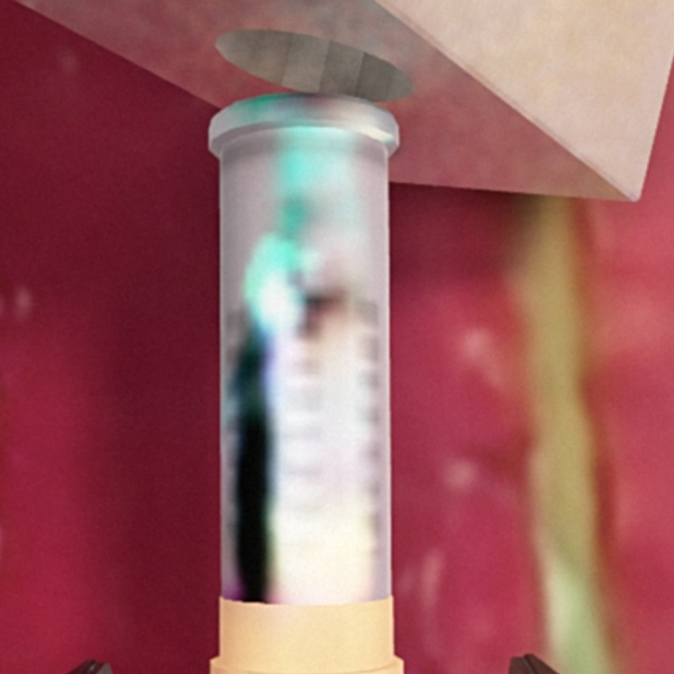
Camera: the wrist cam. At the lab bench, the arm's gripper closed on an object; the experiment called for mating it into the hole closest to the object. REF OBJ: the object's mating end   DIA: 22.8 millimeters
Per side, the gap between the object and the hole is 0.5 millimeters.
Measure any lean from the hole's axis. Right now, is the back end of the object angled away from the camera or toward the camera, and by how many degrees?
Toward the camera, 5 degrees

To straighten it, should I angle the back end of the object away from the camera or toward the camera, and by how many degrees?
Away from the camera, 5 degrees

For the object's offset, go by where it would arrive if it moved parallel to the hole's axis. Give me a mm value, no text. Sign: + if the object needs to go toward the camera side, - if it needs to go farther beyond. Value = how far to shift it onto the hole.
5.7

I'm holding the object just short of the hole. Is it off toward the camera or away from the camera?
It's off away from the camera.

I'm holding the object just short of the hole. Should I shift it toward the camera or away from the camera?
I should shift it toward the camera.

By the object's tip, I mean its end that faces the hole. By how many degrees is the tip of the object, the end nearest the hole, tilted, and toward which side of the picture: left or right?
13° to the left
